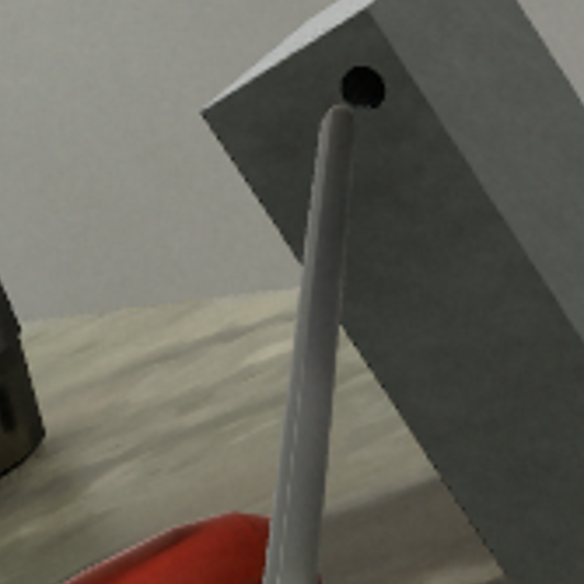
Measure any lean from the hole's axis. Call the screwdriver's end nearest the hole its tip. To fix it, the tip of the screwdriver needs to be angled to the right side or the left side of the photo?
It needs to be angled to the right side.
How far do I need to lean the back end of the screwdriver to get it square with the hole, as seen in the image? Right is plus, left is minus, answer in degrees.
-14.0°
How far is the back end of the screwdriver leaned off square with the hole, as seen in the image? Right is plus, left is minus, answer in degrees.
14.0°
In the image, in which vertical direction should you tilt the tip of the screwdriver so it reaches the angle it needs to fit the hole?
Down
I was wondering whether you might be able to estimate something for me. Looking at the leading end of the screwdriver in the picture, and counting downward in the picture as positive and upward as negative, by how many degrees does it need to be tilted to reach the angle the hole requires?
+1.8°
